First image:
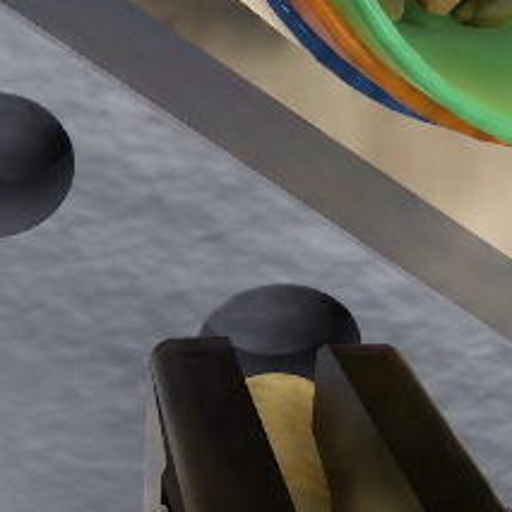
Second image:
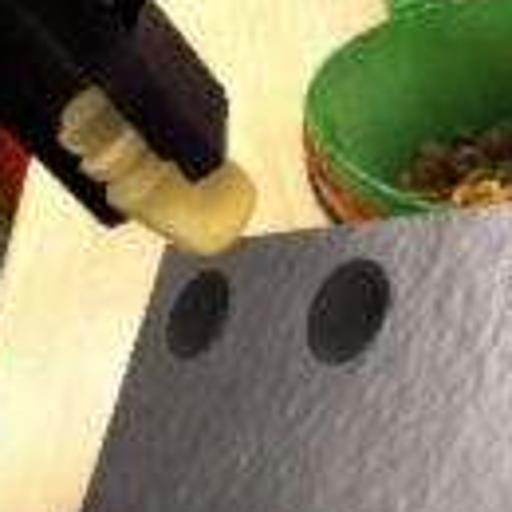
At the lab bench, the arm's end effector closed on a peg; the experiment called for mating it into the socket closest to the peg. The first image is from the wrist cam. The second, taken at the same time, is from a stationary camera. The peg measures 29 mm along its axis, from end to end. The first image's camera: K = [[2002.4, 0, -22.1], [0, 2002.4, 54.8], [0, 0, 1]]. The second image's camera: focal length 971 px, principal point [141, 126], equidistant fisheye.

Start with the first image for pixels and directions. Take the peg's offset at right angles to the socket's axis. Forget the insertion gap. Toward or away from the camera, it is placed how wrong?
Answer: Too much toward the camera
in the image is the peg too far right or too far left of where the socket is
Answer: too far left
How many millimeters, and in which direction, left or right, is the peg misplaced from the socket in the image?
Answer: 1 mm, left
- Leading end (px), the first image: [266, 427]
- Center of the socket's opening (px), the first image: [277, 352]
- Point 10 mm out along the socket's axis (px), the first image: [278, 416]
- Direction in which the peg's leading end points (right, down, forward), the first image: [0.07, -0.47, 0.88]
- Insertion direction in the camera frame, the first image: [0.13, -0.48, 0.87]
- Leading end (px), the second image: [226, 217]
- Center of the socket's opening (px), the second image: [346, 310]
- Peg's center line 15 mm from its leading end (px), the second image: [152, 165]
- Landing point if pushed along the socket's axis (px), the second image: [326, 276]
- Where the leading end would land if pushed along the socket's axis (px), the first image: [266, 282]
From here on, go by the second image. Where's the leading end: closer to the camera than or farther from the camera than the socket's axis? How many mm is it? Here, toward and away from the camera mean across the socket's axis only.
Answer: 8 mm farther
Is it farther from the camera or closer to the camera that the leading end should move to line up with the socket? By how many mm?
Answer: 8 mm closer
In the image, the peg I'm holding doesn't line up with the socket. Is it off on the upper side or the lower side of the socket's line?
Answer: upper
